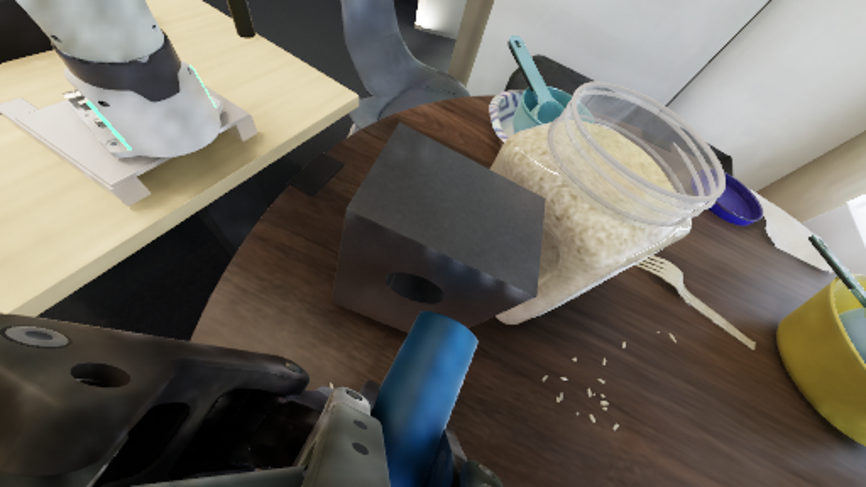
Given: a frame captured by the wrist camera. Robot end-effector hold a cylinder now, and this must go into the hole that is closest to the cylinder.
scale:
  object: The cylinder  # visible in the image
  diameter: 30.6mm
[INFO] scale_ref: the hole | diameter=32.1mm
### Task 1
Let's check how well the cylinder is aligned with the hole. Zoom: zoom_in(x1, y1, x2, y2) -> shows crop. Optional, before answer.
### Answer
zoom_in(320, 197, 610, 487)
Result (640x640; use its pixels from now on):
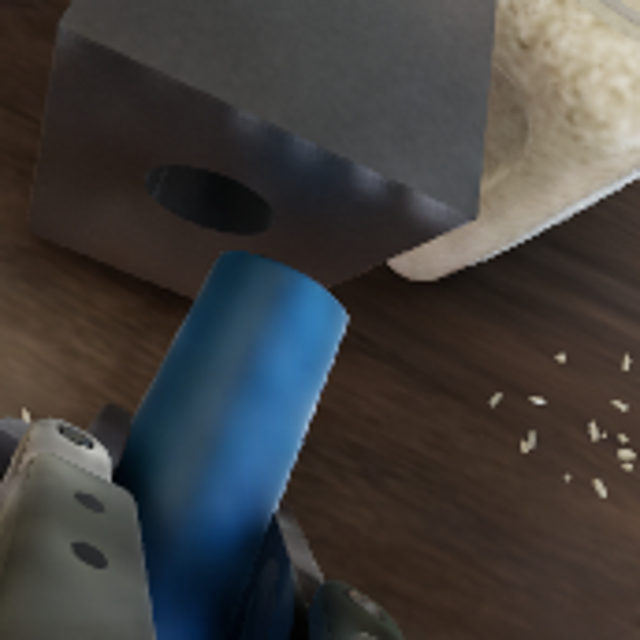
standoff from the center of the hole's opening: 15 mm
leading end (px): (281, 288)
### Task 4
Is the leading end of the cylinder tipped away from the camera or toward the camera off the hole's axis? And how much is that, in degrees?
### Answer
1° toward
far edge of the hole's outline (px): (204, 227)
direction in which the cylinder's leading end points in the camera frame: [0.44, -0.74, 0.51]
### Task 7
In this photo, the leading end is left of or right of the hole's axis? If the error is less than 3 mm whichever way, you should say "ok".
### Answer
right
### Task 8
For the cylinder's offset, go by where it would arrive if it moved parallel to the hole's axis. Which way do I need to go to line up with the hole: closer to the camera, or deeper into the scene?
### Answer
Deeper into the scene.
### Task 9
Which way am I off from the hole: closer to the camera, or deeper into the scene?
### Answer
Closer to the camera.
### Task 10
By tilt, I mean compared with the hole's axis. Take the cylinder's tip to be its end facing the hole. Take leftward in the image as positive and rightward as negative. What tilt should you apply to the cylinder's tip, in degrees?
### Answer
10°
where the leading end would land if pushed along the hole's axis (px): (298, 224)
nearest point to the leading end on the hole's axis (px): (187, 262)
